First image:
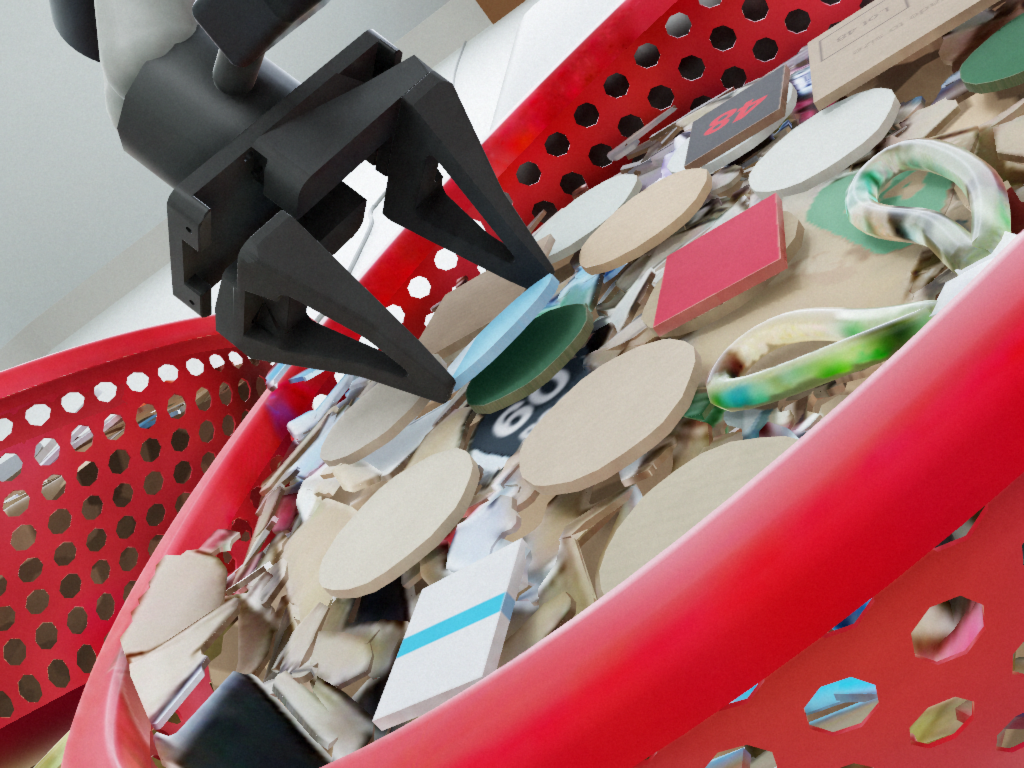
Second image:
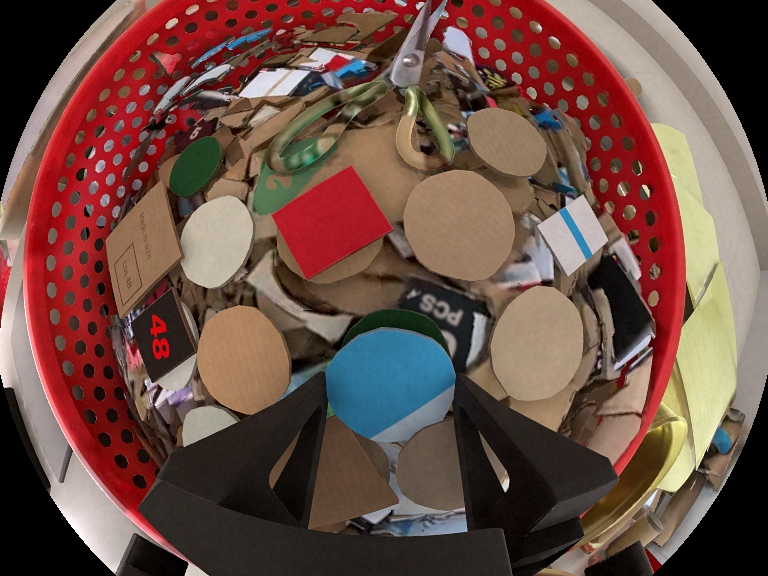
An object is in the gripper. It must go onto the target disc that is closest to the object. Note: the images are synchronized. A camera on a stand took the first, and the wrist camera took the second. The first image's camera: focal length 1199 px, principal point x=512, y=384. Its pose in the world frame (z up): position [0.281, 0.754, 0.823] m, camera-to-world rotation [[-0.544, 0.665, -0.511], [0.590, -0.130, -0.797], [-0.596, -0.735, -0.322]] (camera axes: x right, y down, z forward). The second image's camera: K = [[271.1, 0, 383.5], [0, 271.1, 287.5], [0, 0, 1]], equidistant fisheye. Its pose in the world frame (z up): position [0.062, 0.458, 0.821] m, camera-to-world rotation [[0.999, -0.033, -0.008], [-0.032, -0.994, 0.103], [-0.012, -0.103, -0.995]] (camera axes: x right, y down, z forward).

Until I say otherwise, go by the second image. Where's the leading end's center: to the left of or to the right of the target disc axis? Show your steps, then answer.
Leading end at x=390, y=387, target disc at x=395, y=364
Gap along the axis ≈ 6.6 mm
Pushed straight on, it lands at x=390, y=383
Its miss has a component of 5.2 px left
Scale that way ≈ 2.19 px/mm
Offset = 5.2 / 2.19 = 2.4 mm
Answer: Left
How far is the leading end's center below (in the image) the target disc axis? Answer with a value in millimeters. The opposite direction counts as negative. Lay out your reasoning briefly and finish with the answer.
Leading end at x=390, y=387, target disc at x=395, y=364
Gap along the axis ≈ 6.6 mm
Pushed straight on, it lands at x=390, y=383
Its miss has a component of 19.3 px toward the bottom of the picture
Scale that way ≈ 2.1 px/mm
Offset = 19.3 / 2.1 = 9.2 mm
Answer: 9.2
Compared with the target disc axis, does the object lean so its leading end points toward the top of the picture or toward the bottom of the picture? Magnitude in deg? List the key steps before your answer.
Leading end at x=390, y=387
10 mm back along its center line: x=390, y=398
If it were straight, that would be at x=390, y=393
The difference has a component of 4.5 px toward the bottom of the picture
At about 2.33 px/mm, that's 4.5 / 2.33 = 1.9 mm
Its tail end leans asin(1.9 / 10) = 11° that way, so its leading end points toward the top of the picture
Answer: 11° up
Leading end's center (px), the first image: x=500, y=338
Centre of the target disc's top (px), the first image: x=523, y=354
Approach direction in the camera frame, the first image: [0.60, 0.74, 0.32]
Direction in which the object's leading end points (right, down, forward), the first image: [0.69, 0.71, 0.15]
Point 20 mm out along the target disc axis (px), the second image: x=397, y=373
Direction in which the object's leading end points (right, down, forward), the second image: [0.02, -0.09, 1.00]
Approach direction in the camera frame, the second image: [0.01, 0.10, 0.99]
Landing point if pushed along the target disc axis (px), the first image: x=512, y=353
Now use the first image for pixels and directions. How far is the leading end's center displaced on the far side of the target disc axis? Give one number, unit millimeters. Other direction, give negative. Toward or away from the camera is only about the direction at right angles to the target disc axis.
9.1
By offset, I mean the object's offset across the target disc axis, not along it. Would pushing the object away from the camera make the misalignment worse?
Yes
